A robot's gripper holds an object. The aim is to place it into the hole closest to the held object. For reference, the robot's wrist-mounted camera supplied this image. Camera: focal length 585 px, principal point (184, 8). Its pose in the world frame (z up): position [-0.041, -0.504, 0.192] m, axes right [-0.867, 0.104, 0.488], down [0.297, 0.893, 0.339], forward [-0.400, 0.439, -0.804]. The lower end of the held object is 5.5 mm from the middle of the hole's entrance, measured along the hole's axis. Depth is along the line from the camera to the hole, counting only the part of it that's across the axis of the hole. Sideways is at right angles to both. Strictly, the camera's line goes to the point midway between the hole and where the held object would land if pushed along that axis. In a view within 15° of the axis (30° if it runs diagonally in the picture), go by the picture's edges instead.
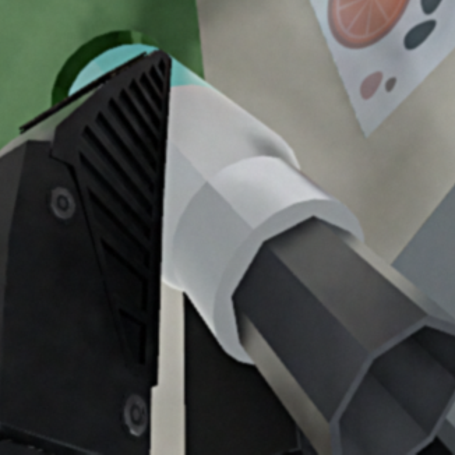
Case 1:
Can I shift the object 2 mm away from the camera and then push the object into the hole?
No. That move goes the wrong way. Tilt the object's tail end 8° away from the camera, pivoting on its leading end. Move the object 2 mm towards the camera. Then guide it straight in.
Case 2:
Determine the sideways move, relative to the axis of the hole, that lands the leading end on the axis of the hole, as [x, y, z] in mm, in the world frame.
[1.0, -1.9, 0.0]
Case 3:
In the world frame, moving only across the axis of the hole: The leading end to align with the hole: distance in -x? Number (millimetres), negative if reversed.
-1
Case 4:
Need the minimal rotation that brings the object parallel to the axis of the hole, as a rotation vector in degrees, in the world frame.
[-7, -2, 0]
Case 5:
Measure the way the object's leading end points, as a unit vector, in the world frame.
[-0.04, 0.13, -0.99]
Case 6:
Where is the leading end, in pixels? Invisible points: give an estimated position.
(126, 103)
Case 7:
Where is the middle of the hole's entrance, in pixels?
(114, 90)
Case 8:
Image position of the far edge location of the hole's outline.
(146, 127)
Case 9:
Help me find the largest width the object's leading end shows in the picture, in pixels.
127
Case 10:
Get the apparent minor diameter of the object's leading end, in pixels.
107
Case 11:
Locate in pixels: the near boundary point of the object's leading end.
(89, 60)
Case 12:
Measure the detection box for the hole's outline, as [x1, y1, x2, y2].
[50, 30, 171, 147]
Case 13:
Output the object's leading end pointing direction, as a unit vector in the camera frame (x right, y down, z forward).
[-0.44, -0.23, 0.87]
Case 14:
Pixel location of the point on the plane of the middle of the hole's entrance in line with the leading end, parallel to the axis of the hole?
(118, 94)
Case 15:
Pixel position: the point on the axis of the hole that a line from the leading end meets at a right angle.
(121, 99)
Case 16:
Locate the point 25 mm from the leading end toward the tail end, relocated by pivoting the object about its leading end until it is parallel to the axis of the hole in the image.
(167, 151)
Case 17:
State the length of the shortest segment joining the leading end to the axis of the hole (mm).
2
